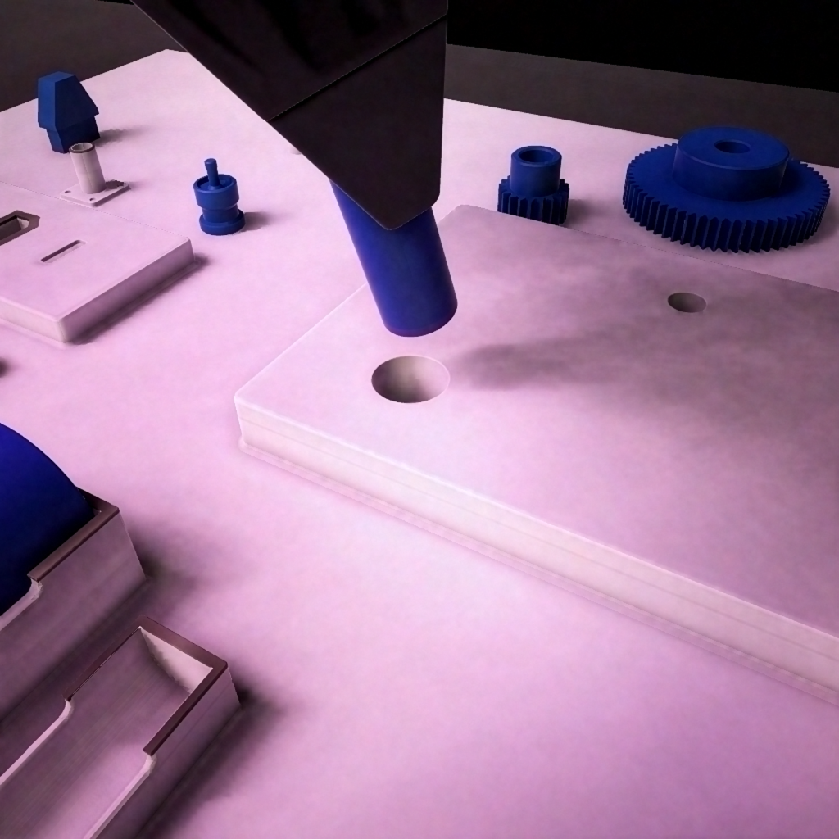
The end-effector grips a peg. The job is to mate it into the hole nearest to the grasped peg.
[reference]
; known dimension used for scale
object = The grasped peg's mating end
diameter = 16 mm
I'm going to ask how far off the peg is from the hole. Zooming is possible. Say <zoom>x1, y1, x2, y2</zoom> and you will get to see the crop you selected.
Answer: <zoom>240, 130, 550, 440</zoom>
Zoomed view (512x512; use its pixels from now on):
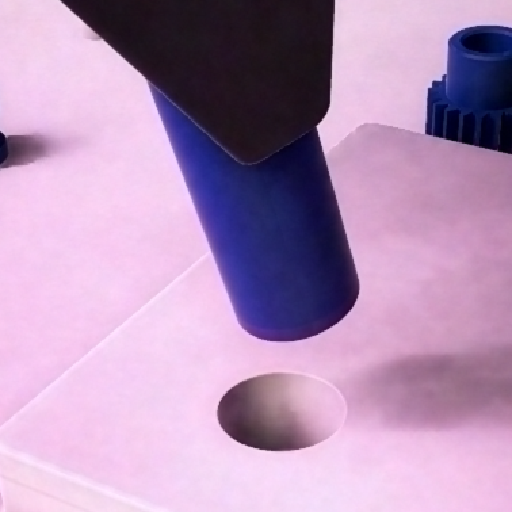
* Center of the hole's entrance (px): (281, 409)
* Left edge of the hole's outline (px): (217, 411)
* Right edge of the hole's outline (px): (345, 407)
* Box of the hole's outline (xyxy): [218, 372, 345, 449]
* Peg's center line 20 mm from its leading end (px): (255, 169)
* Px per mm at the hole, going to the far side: 4.6
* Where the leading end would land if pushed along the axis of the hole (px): (300, 402)

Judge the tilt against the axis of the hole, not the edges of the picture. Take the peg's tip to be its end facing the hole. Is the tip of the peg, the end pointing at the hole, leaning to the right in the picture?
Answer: Yes

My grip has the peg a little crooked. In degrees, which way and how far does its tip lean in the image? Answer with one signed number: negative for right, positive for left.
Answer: -13°

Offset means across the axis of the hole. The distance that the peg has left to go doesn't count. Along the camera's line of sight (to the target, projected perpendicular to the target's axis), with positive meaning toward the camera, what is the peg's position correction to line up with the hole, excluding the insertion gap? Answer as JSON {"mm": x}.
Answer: {"mm": 1.4}

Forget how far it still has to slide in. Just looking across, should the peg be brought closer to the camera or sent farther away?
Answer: closer

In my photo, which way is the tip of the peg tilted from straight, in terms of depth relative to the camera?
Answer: Away from the camera
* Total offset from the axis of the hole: 2.9 mm
